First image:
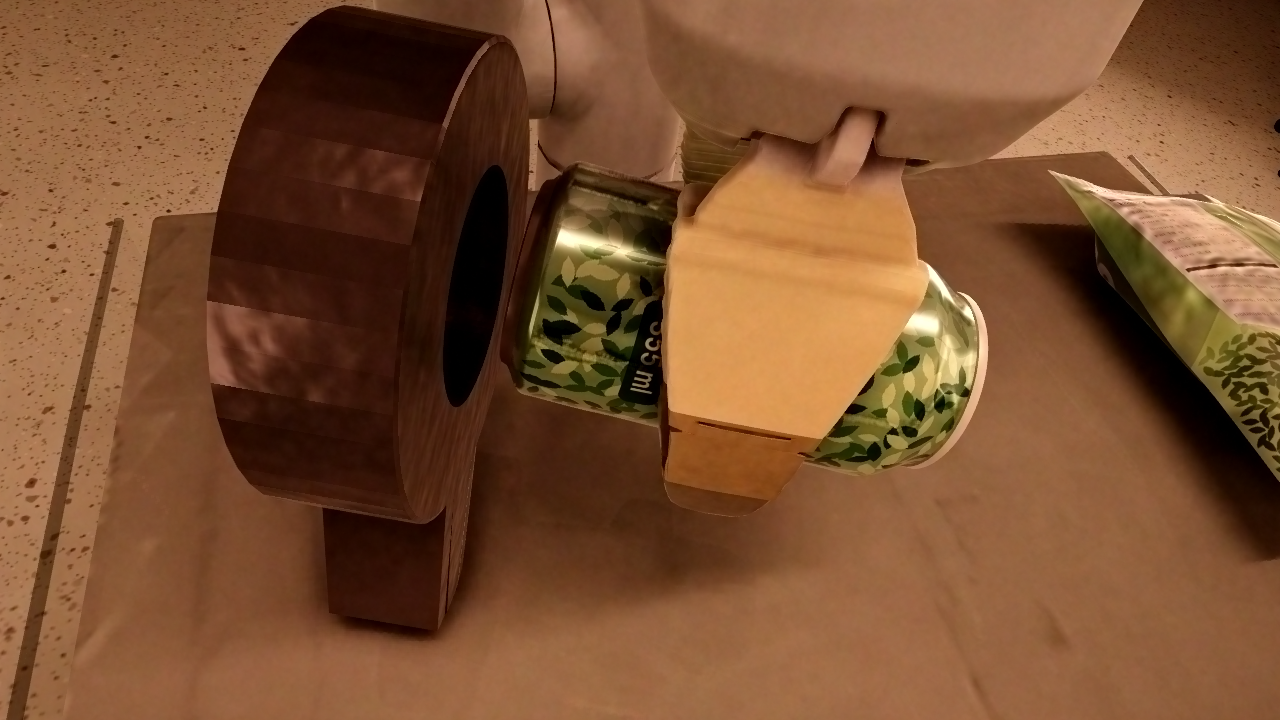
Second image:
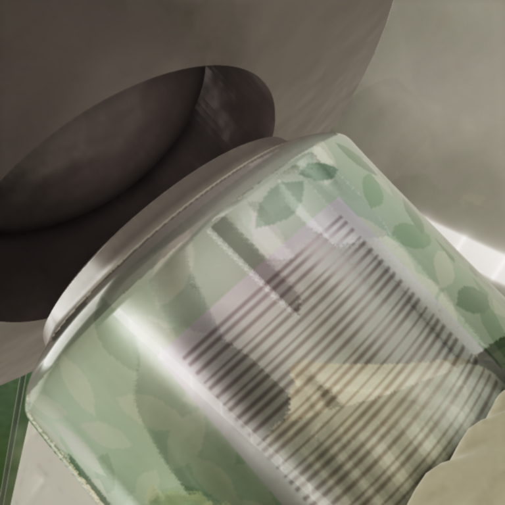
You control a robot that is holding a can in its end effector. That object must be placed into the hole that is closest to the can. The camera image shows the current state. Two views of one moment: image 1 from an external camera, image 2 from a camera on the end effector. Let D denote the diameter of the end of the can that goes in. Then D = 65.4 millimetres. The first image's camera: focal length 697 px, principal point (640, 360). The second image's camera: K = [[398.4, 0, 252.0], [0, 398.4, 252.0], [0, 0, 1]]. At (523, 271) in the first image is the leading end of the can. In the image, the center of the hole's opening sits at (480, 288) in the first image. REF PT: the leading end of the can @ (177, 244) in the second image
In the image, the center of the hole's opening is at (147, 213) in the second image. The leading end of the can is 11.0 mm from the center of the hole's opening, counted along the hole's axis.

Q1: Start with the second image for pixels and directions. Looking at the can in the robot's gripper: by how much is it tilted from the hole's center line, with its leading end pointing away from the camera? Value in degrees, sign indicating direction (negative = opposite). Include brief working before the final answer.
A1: Leading end at (177, 244)
50 mm back along its center line: (374, 467)
If it were straight, that would be at (372, 487)
The difference has a component of 11.8 px away from the camera
At about 2.69 px/mm, that's 11.8 / 2.69 = 4.4 mm
Its tail end leans asin(4.4 / 50) = 5° that way, so its leading end points toward the camera
Final answer: -5
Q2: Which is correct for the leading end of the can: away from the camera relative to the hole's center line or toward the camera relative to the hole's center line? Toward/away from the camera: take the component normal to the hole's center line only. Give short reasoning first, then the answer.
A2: The second image: leading end at (177, 244), hole at (147, 213)
The first image: leading end at (523, 271), hole at (480, 288)
Let g be the gap along the axis, d the offset away from the second image's camera, and s the offset to the right in the second image
s ≈ 0.8 mm
In the second image it looks 7.3 mm out along the axis: 0.91 g + 0.41 d = 7.3
In the first image it looks -6.8 mm across the axis (down is positive): 0.97 d - 0.24 s = -6.8
Solving: g = 11.1 mm, d = -6.8 mm
Final answer: toward
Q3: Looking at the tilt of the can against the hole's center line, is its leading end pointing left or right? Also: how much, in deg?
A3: left, 3 deg
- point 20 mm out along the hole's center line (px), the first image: (551, 301)
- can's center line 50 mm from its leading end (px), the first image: (696, 317)
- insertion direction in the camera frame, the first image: [-0.98, -0.18, -0.04]
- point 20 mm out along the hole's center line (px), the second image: (209, 291)
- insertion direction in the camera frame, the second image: [-0.63, -0.75, 0.18]
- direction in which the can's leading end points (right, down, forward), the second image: [-0.67, -0.74, 0.09]
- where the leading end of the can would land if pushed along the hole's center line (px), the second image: (141, 198)
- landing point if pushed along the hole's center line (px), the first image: (483, 263)
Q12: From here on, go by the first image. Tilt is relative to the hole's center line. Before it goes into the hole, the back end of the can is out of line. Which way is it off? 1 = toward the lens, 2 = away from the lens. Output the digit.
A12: 2
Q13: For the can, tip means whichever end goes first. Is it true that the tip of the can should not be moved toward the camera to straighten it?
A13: Yes
